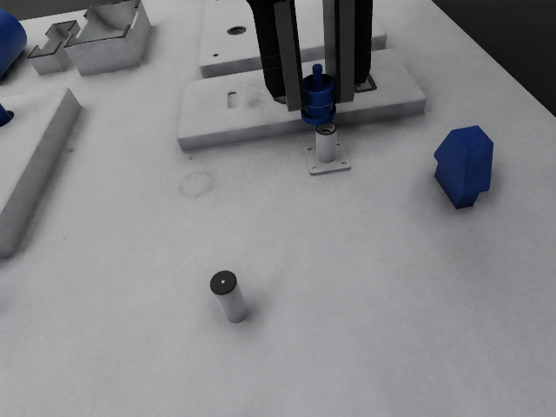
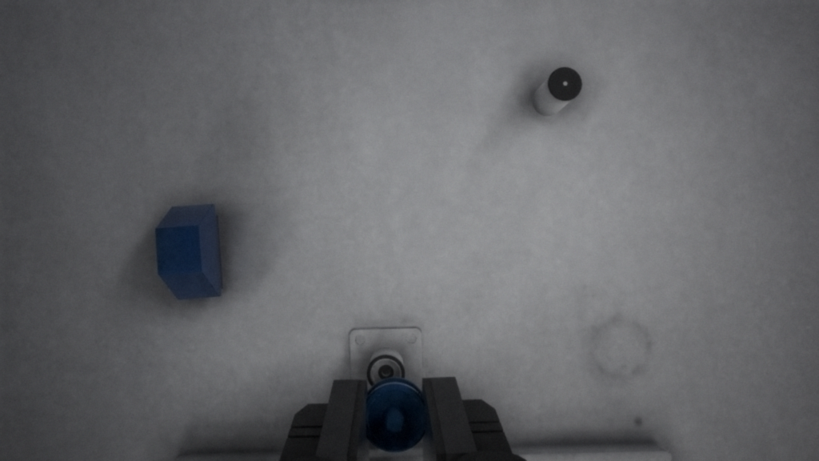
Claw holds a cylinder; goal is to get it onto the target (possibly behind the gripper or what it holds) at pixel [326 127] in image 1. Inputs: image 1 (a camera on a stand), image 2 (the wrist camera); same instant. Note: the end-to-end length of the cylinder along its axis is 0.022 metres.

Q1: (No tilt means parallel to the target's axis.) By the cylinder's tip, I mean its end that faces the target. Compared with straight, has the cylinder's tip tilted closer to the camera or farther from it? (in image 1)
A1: Farther from the camera.
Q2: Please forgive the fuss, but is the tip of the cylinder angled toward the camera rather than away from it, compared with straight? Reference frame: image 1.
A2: No
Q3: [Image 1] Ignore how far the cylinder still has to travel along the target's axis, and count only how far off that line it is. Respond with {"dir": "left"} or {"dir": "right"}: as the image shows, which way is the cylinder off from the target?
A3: {"dir": "left"}
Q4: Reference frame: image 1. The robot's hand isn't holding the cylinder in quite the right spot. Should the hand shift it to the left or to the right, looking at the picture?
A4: It should shift it to the right.
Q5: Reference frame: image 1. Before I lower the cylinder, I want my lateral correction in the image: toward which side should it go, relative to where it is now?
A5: The right.
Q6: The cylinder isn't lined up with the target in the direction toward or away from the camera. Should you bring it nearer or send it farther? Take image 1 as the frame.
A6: Nearer
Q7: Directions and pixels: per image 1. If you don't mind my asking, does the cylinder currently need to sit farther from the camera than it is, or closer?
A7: closer
